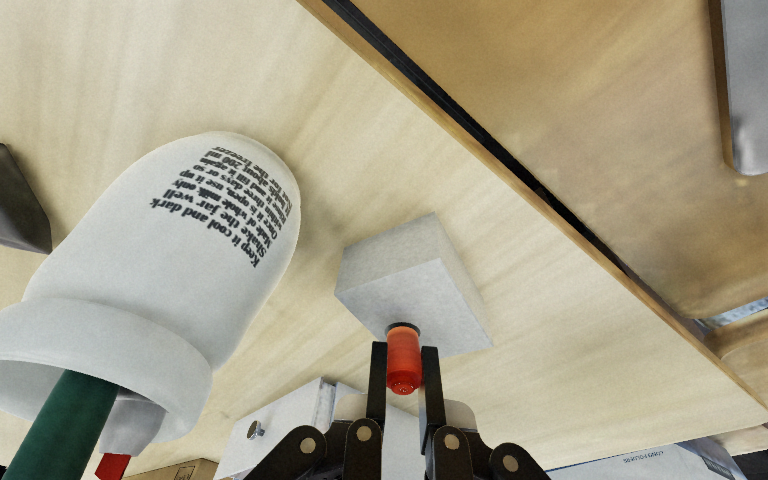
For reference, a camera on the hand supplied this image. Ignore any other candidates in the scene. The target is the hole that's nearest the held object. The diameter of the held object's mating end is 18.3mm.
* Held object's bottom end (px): [402, 335]
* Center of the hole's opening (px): [402, 332]
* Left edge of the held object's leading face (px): [386, 335]
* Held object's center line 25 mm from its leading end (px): [402, 383]
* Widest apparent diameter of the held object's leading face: 31 px
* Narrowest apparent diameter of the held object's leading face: 20 px
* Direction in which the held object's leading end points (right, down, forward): [0.04, -0.60, 0.80]
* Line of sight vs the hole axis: 57°
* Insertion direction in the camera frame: [0.05, -0.65, 0.76]
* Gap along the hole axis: 5.6 mm
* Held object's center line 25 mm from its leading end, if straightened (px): [401, 385]
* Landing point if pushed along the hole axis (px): [402, 326]
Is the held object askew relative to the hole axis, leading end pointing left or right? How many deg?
Left, 1°
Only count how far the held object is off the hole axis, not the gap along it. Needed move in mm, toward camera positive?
-5.9 mm
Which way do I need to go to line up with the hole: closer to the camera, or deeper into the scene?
Deeper into the scene.
